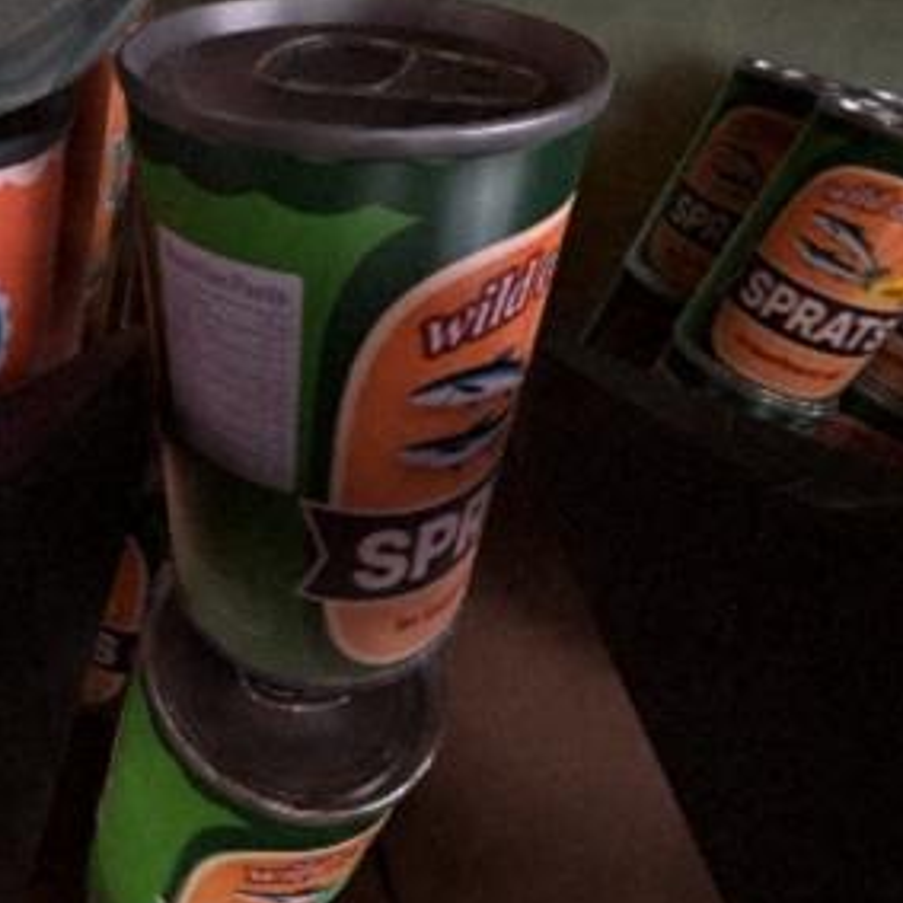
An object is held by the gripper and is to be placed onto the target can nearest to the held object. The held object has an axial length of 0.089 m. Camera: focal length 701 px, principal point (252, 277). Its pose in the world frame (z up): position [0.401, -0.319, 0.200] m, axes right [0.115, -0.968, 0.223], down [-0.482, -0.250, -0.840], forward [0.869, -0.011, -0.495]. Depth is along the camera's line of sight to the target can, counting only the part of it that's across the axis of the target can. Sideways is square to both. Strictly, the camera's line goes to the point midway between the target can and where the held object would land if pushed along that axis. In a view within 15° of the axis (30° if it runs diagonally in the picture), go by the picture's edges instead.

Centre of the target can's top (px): (298, 635)
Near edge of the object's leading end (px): (261, 680)
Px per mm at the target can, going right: 6.1
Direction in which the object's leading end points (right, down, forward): [0.00, 0.83, 0.55]
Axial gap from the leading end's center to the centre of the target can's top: 8.8 mm
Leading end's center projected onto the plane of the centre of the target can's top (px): (305, 571)
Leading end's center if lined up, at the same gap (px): (311, 603)
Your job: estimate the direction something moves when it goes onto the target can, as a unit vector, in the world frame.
[0.00, 0.00, -1.00]
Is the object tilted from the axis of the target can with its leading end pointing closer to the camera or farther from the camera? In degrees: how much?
8 degrees farther
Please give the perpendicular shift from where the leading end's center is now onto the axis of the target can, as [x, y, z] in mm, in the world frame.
[-13.0, 0.6, 0.0]
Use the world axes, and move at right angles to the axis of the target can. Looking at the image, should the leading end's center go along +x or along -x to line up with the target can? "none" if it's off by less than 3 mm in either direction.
-x
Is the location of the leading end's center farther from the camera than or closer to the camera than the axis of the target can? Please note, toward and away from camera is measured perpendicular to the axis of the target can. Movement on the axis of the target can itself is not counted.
Farther
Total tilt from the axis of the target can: 13 degrees
